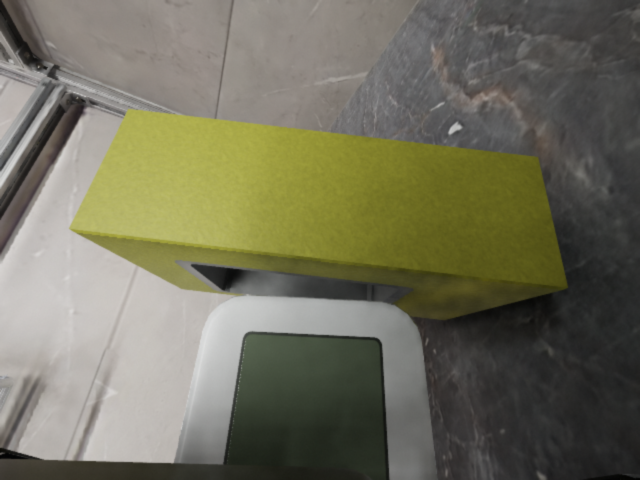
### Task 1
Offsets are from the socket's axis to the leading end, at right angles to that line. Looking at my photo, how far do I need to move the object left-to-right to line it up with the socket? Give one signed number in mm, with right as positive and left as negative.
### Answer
-8 mm
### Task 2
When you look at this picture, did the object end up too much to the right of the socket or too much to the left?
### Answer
right
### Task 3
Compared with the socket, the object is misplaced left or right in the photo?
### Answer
Right
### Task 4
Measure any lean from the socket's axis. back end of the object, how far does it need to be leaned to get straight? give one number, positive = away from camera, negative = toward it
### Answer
+4°
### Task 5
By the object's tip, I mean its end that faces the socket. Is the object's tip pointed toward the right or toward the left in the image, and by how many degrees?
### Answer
Toward the left, 4°
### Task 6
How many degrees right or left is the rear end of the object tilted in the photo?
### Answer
4° right.
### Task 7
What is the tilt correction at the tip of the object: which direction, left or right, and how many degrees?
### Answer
Right, 4°
